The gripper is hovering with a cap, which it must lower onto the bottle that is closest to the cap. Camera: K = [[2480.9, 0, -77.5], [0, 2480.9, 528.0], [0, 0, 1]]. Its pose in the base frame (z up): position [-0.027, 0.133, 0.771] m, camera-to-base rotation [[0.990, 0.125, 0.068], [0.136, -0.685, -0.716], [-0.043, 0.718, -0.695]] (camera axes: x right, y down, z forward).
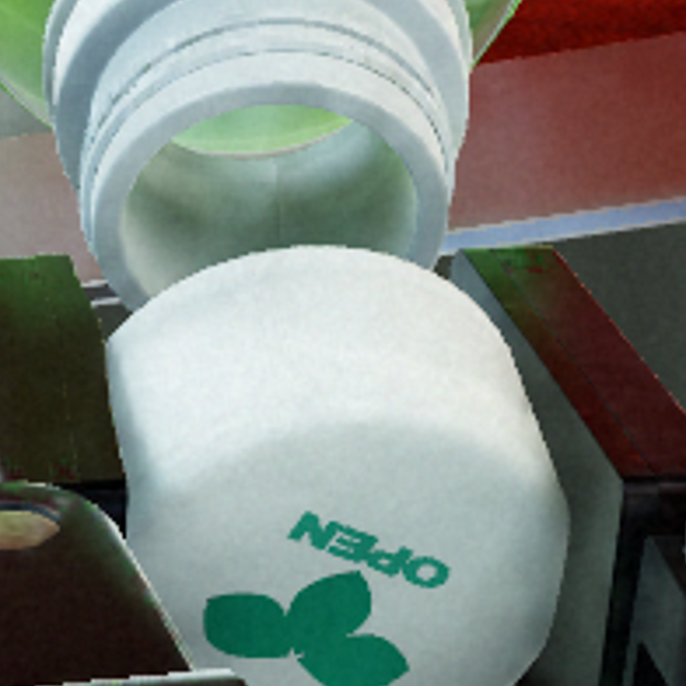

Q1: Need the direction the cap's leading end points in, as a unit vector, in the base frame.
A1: [-0.07, -0.13, -0.99]

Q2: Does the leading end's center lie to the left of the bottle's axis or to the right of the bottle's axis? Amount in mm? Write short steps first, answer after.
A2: Leading end at (288, 430), bottle at (269, 227)
Gap along the axis ≈ 21.0 mm
Pushed straight on, it lands at (270, 226)
Its miss has a component of 1.2 px to the right
Scale that way ≈ 14.19 px/mm
Offset = 1.2 / 14.19 = 0.1 mm
Answer: 0.1 mm right

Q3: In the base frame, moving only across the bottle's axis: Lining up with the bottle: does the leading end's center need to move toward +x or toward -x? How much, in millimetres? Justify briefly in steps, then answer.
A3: Move to the right ≈ -0.1 mm, along [0.95, 0.30, 0.00]
Move further from the camera ≈ 0.1 mm, along [0.30, -0.95, 0.00]
x: -0.1 × 0.95 + 0.1 × 0.3 = -0.1 mm
Answer: 0.1 mm -x

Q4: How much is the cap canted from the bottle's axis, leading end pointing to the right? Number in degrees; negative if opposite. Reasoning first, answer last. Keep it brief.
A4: Leading end at (288, 430)
10 mm back along its center line: (313, 526)
If it were straight, that would be at (297, 540)
The difference has a component of 17.1 px to the right
At about 16.21 px/mm, that's 17.1 / 16.21 = 1.1 mm
Its back end leans asin(1.1 / 10) = 6° that way, so its leading end points to the left
Answer: -6

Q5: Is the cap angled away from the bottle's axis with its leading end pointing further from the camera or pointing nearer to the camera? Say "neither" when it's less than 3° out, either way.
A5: further

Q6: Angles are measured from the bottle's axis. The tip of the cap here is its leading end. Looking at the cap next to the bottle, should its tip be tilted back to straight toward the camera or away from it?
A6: Its tip should be tilted back toward the camera.

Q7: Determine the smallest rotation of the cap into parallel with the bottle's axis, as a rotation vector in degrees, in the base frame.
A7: [7, -4, 0]

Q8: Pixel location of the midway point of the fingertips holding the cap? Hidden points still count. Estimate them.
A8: (254, 385)

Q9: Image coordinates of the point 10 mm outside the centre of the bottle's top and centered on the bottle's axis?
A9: (277, 320)

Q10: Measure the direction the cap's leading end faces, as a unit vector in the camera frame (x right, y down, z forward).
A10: [-0.05, -0.63, 0.77]

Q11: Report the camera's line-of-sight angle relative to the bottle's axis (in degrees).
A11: 39
